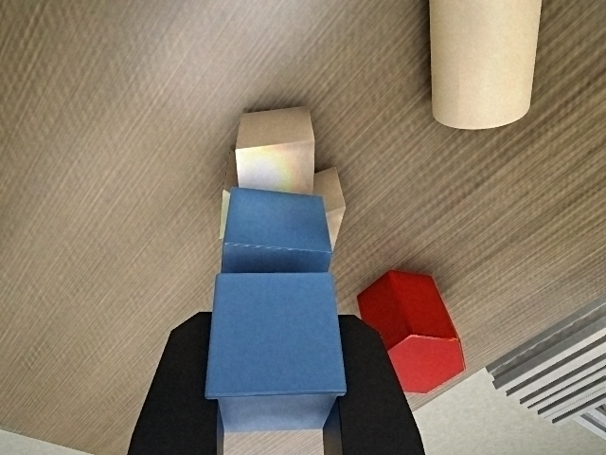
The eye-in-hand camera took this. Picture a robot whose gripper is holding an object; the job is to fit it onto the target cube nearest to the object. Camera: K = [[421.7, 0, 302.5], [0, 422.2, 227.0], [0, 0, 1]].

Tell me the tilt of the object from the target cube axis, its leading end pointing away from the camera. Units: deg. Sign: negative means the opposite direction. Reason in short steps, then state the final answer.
Leading end at (274, 300)
30 mm back along its center line: (275, 411)
If it were straight, that would be at (273, 396)
The difference has a component of 18.4 px away from the camera
At about 2.44 px/mm, that's 18.4 / 2.44 = 7.5 mm
Its rear end leans asin(7.5 / 30) = 14° that way, so its leading end points toward the camera
So: -14
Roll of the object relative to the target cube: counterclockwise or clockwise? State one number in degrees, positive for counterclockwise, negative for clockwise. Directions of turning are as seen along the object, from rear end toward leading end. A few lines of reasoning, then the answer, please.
Across its leading end, its midline runs from (219, 301) to (326, 299)
Matched to the target cube, that would run from (219, 298) to (325, 302)
So it's rolled about 6° counterclockwise
So: 6
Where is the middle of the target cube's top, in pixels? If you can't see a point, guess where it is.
(272, 287)
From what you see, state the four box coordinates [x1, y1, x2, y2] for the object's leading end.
[215, 271, 333, 325]
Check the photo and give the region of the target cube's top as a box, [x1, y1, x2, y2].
[217, 242, 334, 325]
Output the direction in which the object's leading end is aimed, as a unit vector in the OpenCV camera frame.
[-0.05, -0.77, 0.64]
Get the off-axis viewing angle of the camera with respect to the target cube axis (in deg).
44°
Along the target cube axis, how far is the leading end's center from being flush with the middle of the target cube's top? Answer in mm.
5.1 mm
